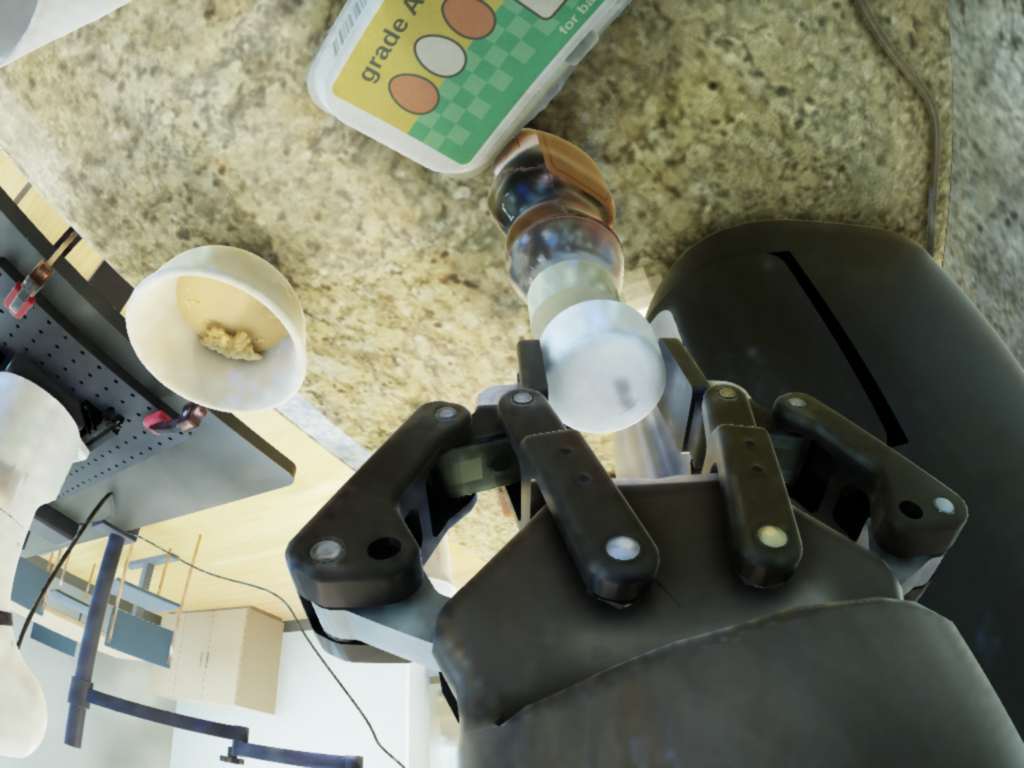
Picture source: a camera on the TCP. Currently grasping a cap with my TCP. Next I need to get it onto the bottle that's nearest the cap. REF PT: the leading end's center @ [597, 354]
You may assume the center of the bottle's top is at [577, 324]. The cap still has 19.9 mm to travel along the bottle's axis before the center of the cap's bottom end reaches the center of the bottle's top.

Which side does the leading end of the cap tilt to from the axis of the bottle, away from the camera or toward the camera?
Away

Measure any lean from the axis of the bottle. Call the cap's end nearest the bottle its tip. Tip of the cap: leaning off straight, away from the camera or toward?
Away

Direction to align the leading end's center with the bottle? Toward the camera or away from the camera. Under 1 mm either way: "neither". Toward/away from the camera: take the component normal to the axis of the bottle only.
Away

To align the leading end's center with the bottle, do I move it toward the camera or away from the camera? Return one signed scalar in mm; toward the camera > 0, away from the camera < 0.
-3.1

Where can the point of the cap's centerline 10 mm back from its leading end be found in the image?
[601, 370]

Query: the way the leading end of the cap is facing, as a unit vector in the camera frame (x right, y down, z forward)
[0.01, -0.55, 0.83]

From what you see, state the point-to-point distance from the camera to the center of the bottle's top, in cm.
19.4 cm

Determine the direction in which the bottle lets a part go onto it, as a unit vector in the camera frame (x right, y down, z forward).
[-0.05, -0.75, 0.66]

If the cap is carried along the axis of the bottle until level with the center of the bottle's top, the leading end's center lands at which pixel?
[588, 315]
